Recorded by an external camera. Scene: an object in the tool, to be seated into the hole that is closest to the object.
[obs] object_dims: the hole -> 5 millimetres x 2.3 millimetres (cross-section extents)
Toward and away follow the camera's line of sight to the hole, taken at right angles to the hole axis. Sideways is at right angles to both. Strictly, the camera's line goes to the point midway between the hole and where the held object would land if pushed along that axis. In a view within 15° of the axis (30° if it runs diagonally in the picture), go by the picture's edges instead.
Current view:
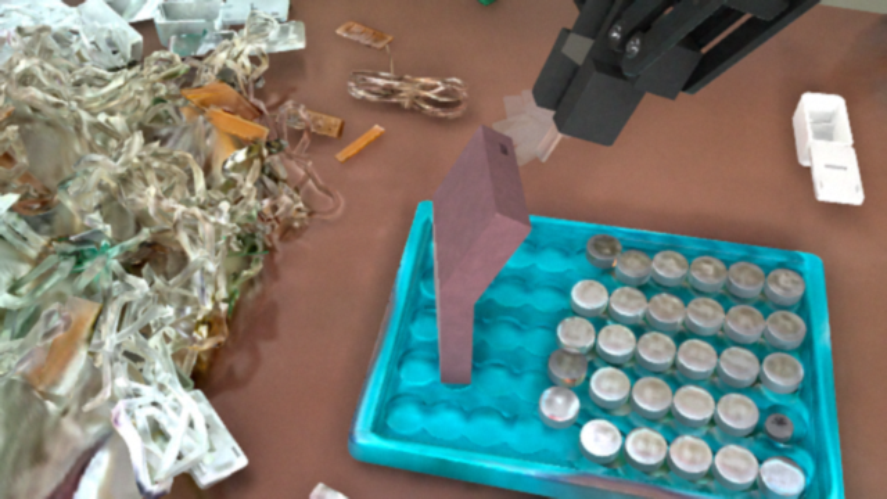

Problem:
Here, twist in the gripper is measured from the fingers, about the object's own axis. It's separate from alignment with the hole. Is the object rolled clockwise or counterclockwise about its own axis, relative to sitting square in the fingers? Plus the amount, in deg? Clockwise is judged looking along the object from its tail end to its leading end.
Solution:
Unclear from this view: probably between 12.0° clockwise and 29.0° counterclockwise. A closer look or another angle would help.
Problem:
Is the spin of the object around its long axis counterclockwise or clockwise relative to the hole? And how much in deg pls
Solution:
Can't tell exactly from this view: somewhere between 5.0° counterclockwise and 46.0° counterclockwise. A closer look or another angle would help.
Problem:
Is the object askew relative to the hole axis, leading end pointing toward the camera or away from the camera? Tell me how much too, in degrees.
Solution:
1.0° away
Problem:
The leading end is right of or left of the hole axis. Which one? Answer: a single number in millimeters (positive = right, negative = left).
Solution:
+8.9
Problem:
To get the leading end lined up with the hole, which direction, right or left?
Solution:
left
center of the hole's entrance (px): [503, 149]
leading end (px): [539, 157]
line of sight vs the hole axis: 65.7°
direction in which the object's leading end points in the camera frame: [-0.45, 0.71, 0.54]
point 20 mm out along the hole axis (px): [545, 89]
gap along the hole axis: 3.8 mm
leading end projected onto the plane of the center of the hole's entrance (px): [531, 168]
